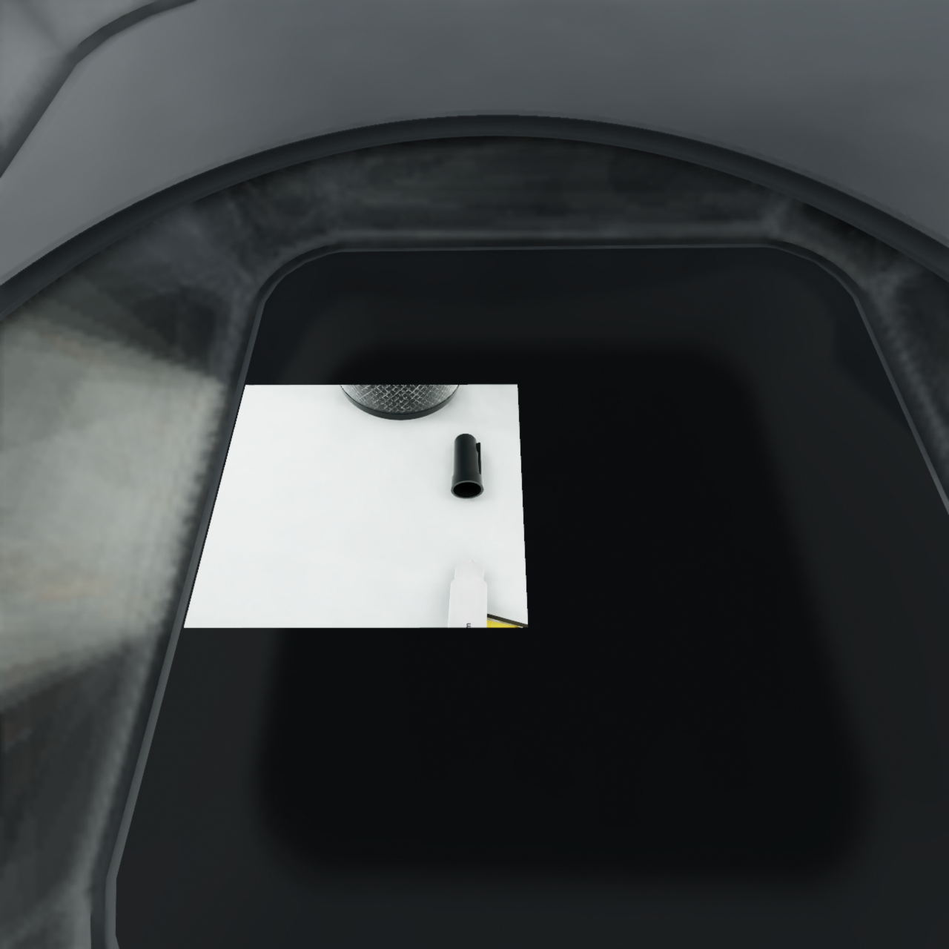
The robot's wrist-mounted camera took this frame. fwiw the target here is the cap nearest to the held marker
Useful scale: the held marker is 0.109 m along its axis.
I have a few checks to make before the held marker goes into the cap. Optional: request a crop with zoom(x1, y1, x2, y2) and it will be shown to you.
zoom(330, 460, 580, 710)
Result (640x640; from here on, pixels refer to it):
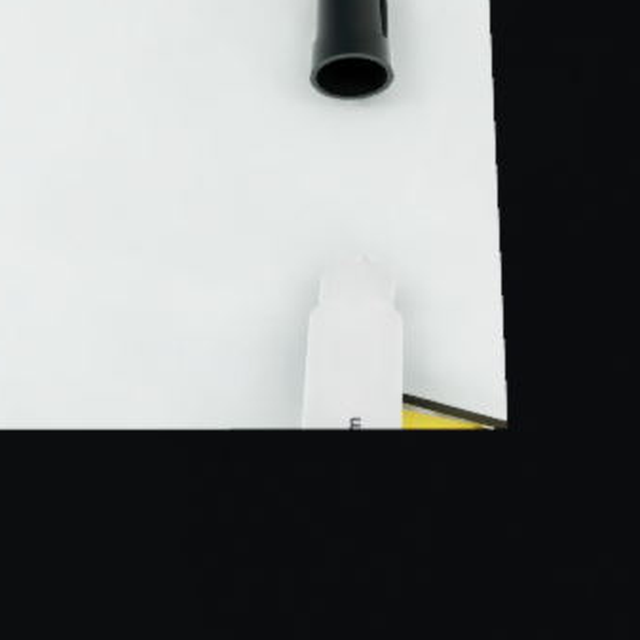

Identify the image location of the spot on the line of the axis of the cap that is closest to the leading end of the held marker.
(359, 243)

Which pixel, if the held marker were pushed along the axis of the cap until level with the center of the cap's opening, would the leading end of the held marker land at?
(352, 91)

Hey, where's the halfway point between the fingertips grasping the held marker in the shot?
(350, 447)

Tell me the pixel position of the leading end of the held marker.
(359, 255)

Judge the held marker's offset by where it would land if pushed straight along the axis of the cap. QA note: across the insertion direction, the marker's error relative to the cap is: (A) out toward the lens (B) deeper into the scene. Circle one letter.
B

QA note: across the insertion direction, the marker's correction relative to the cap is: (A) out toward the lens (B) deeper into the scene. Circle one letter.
A

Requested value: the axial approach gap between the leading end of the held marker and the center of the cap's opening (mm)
34.8

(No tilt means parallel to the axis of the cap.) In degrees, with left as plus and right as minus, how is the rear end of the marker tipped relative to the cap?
+3.5°

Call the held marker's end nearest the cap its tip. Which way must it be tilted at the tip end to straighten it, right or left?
left

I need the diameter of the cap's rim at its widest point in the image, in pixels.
72

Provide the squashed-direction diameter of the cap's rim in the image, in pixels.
39

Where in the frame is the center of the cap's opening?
(351, 77)

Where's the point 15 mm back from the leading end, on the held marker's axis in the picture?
(357, 331)

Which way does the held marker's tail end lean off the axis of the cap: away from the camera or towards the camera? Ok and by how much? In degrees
11.2 deg towards

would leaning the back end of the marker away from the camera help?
yes

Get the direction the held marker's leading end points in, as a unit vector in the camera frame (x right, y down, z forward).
[0.02, -0.68, 0.73]

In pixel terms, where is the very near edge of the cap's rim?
(351, 57)
